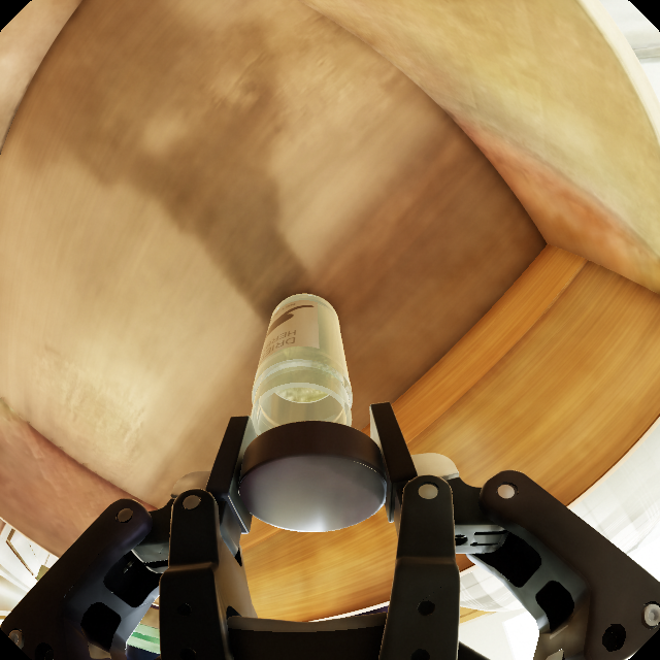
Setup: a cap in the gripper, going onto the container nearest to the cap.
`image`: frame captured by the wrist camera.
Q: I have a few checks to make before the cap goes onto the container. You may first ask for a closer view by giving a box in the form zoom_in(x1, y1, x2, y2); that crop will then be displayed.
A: zoom_in(200, 340, 430, 570)
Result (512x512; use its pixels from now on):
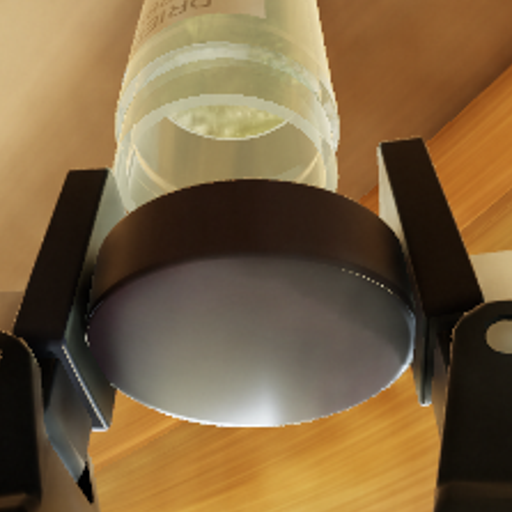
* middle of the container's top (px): [225, 184]
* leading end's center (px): [251, 287]
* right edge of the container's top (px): [338, 183]
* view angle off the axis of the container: 44°
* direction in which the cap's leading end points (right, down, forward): [-0.06, -0.45, 0.89]
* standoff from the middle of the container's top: 24.7 mm
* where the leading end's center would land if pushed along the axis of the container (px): [248, 171]
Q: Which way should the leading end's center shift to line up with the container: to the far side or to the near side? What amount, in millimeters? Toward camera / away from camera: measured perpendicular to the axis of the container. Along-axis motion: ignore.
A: 3.1 mm to the far side
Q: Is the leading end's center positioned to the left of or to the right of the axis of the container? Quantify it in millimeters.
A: 3.8 mm right
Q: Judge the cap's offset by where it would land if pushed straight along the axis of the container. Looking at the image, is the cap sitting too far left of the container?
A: No
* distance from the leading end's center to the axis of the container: 4.9 mm
